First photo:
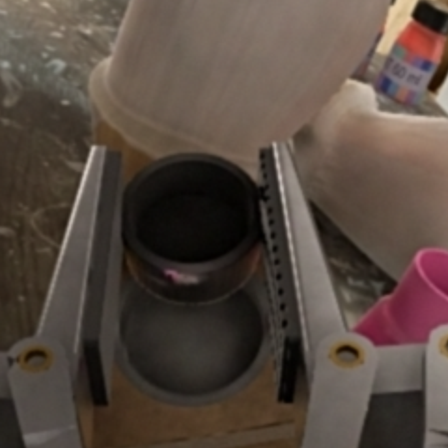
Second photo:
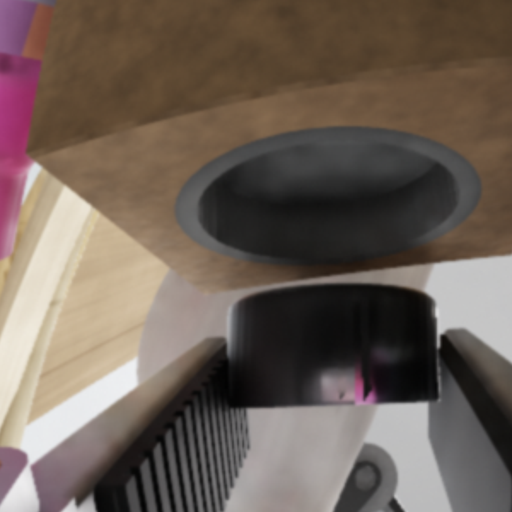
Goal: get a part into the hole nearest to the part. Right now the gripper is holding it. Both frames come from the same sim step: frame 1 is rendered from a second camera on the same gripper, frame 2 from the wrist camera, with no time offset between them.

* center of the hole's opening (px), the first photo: (191, 324)
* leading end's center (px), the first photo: (192, 246)
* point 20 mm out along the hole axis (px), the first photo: (185, 299)
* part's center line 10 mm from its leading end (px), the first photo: (191, 226)
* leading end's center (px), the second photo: (332, 301)
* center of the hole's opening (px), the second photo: (329, 210)
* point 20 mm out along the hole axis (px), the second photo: (340, 344)
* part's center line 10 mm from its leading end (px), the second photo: (334, 360)
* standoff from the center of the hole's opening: 8.0 mm
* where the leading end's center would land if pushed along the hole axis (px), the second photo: (328, 257)
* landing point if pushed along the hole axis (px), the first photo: (194, 258)
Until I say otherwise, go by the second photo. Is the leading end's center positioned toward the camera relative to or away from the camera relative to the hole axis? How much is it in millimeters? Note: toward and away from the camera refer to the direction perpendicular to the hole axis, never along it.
18.7 mm away
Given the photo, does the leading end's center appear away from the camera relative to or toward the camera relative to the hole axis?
away
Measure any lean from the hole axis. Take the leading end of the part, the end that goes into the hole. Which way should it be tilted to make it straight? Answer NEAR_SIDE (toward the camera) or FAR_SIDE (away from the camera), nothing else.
FAR_SIDE
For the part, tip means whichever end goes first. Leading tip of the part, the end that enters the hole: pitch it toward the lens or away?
Away
